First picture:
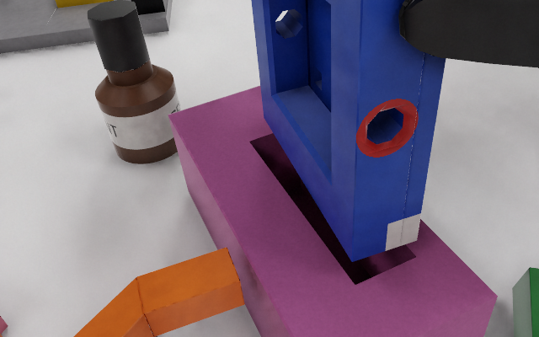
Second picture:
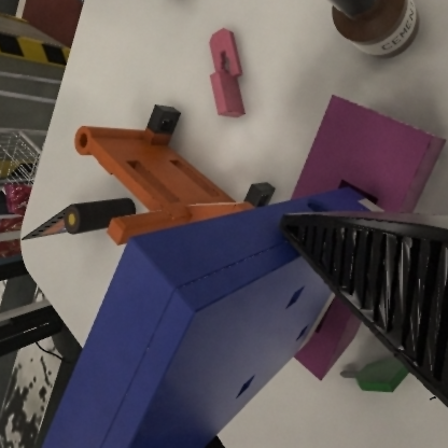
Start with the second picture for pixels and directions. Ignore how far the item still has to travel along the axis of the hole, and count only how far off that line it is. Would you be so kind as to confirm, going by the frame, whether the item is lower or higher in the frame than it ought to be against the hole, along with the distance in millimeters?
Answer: Lower, 1.3 mm
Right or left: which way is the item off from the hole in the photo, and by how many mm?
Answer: Right, 2.9 mm
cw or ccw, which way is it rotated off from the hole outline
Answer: cw
